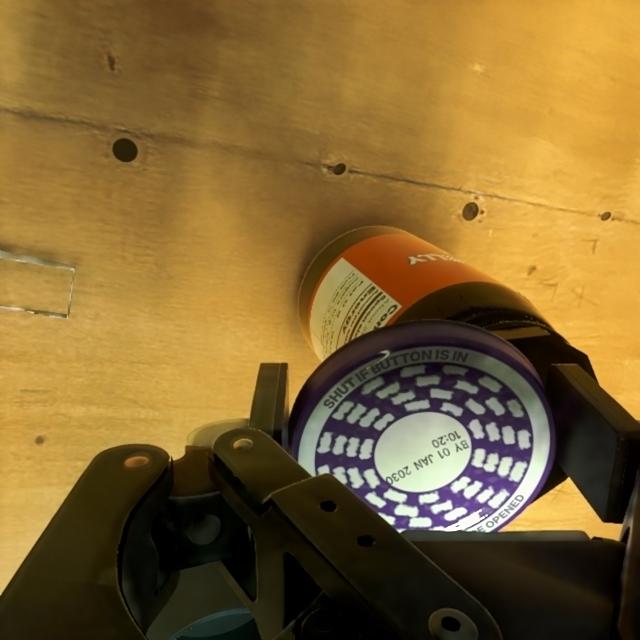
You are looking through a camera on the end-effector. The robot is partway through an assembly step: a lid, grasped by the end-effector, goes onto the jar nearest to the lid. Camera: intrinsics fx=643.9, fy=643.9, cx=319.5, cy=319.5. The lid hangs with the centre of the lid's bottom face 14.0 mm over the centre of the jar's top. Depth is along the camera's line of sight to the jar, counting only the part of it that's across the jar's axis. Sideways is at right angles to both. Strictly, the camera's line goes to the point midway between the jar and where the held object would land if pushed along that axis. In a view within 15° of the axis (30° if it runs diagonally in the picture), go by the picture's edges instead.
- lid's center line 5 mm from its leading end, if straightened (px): (426, 446)

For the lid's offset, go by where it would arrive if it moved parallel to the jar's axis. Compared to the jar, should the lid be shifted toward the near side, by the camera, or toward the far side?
Toward the far side, 34.5 mm.

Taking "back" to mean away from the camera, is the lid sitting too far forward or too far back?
too far forward
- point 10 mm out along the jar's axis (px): (534, 445)
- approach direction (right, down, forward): [-0.28, -0.33, 0.90]
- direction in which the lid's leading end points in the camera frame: [-0.04, -0.43, 0.90]

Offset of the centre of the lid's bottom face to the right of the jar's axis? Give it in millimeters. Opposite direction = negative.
-20.5
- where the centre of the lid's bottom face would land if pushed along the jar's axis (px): (396, 411)
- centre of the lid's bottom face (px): (417, 436)
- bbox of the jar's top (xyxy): [423, 334, 600, 515]
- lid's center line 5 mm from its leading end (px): (421, 448)
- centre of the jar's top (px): (515, 428)
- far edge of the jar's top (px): (564, 481)
